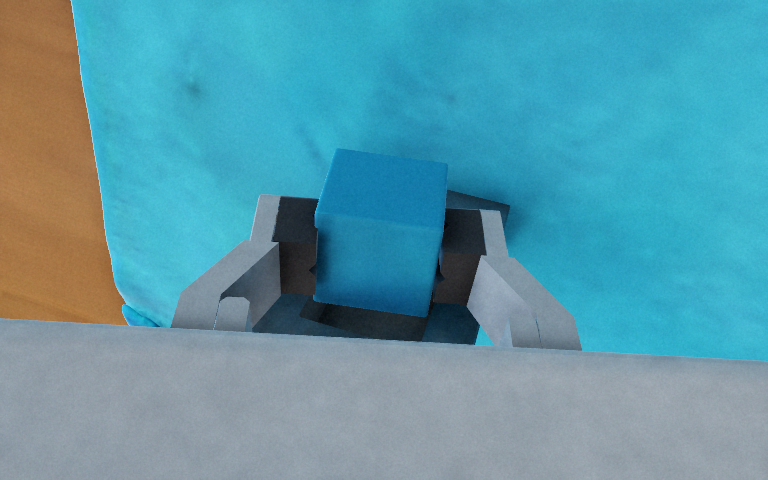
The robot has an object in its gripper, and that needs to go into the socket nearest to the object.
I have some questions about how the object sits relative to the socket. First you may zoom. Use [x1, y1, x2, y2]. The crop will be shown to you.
[240, 160, 480, 400]
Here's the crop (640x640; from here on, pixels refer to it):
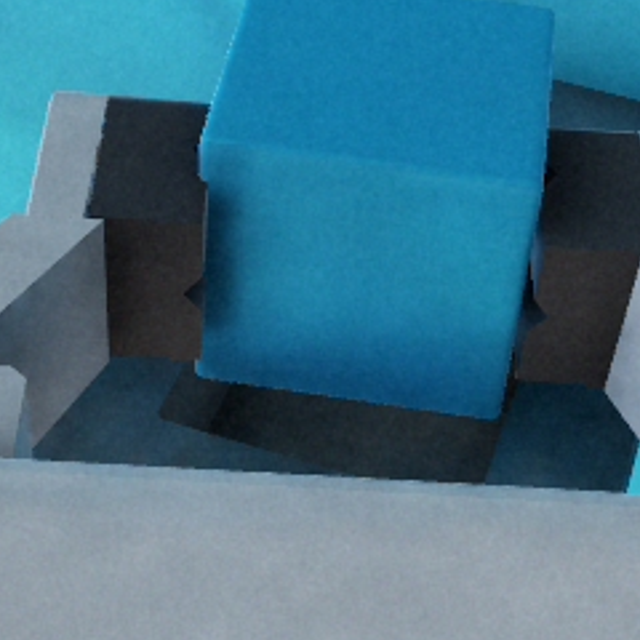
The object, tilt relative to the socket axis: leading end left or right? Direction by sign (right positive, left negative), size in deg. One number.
0
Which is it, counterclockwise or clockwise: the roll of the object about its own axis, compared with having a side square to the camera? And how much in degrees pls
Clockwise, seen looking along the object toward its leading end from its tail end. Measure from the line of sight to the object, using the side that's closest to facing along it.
Clockwise, 3°
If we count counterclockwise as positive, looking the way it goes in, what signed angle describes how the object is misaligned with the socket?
10°
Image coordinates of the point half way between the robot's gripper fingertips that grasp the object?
(369, 154)
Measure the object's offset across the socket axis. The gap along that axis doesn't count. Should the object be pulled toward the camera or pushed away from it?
pulled
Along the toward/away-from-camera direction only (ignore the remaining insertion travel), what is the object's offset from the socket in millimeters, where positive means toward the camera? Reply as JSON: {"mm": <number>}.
{"mm": -2}
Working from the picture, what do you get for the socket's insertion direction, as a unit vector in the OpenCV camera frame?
[-0.09, 0.76, 0.64]
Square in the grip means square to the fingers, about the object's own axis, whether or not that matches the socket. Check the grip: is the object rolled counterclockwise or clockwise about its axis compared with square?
Clockwise
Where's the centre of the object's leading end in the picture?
(363, 302)
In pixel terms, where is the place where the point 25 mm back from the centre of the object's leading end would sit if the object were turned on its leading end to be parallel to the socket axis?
(387, 99)
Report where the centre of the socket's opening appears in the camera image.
(359, 357)
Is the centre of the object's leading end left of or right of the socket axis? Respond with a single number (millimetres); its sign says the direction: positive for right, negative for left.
0
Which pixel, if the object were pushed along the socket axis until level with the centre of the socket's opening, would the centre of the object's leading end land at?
(358, 344)
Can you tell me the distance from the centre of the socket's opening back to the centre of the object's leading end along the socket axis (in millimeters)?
6 mm
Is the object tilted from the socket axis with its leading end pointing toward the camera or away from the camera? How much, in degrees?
Away, 1°
